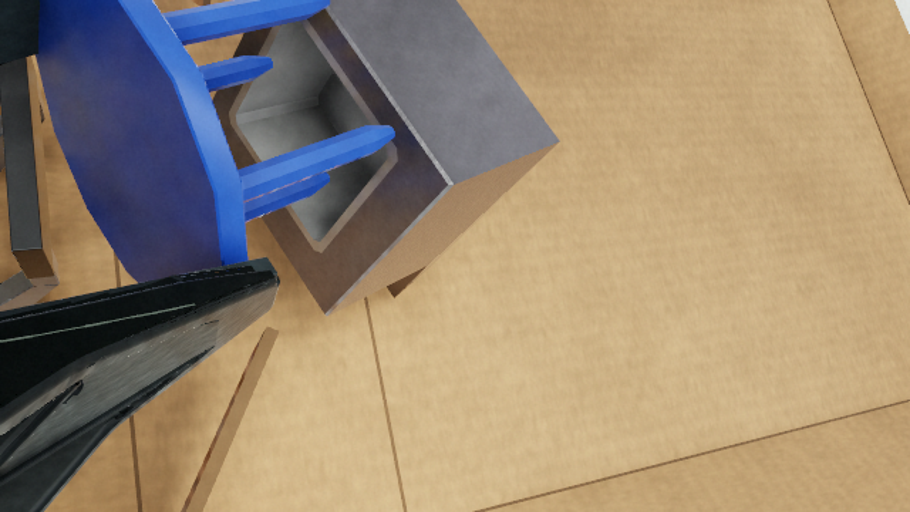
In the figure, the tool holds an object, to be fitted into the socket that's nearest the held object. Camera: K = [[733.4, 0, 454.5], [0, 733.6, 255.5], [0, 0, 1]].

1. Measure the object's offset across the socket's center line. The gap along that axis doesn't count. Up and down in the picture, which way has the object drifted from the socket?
Up
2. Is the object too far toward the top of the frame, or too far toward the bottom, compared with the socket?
Too far toward the top
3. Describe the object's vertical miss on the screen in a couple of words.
Too far up
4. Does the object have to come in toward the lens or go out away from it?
out
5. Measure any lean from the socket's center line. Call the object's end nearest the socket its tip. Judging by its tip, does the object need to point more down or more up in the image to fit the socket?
down
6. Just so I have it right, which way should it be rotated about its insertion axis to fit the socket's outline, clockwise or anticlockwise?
Anticlockwise
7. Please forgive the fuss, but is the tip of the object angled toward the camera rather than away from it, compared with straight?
Yes
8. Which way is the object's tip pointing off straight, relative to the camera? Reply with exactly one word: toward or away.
toward
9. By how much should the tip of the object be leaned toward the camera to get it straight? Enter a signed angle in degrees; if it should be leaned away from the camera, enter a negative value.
-5.2°
